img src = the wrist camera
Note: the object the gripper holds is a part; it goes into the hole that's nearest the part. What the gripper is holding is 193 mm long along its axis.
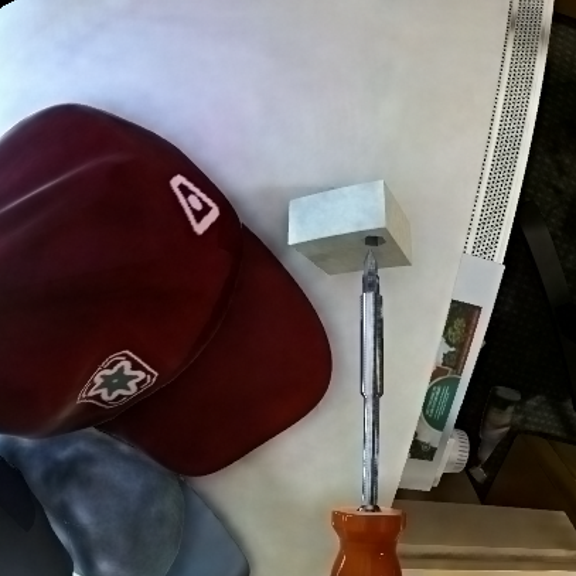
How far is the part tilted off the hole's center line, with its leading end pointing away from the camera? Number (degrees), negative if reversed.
0

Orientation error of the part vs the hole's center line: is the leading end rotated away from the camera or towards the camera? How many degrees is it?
0°

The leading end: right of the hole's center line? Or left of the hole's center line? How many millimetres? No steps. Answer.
1.5 mm left

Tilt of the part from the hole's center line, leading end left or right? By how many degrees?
1° left

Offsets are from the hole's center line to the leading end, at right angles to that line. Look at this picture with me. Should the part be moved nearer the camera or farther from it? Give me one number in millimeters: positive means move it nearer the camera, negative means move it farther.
+2.1 mm
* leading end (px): (370, 250)
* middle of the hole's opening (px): (373, 241)
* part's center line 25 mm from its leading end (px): (371, 304)
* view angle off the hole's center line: 61°
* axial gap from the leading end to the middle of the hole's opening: 3.5 mm
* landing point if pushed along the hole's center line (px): (369, 243)
